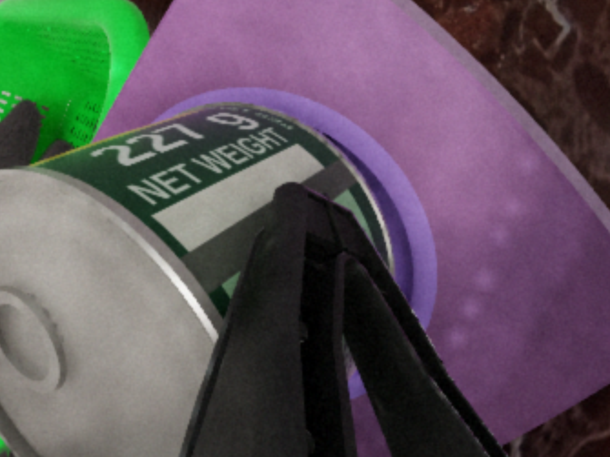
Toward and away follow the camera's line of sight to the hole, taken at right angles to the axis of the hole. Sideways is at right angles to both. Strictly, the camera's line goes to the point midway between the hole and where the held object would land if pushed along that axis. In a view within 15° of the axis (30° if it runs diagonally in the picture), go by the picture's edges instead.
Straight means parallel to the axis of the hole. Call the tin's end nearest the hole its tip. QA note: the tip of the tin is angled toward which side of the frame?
Right
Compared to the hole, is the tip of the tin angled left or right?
Right.
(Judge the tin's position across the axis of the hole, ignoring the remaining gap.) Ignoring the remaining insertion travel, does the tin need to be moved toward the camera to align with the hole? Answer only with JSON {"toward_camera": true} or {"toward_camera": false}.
{"toward_camera": false}
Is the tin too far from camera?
No
